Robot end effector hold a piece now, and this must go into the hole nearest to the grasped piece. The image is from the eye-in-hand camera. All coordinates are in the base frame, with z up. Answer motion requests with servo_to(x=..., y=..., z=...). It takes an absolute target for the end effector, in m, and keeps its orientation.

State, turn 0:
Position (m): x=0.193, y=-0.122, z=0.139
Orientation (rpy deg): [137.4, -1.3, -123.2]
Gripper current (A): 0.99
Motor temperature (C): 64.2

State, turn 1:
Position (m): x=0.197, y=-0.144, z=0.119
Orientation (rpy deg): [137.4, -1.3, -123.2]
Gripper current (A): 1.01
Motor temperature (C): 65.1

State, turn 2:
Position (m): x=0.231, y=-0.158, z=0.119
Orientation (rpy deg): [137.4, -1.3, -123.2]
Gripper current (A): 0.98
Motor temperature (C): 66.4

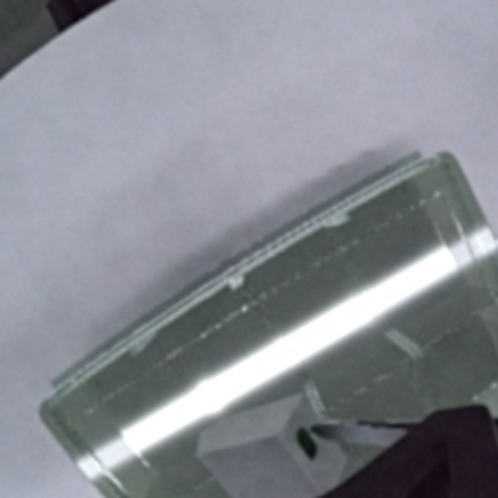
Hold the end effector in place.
servo_to(x=0.231, y=-0.158, z=0.119)
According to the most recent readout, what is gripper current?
0.98 A
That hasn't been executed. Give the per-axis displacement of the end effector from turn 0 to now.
x=0.038, y=-0.036, z=-0.020
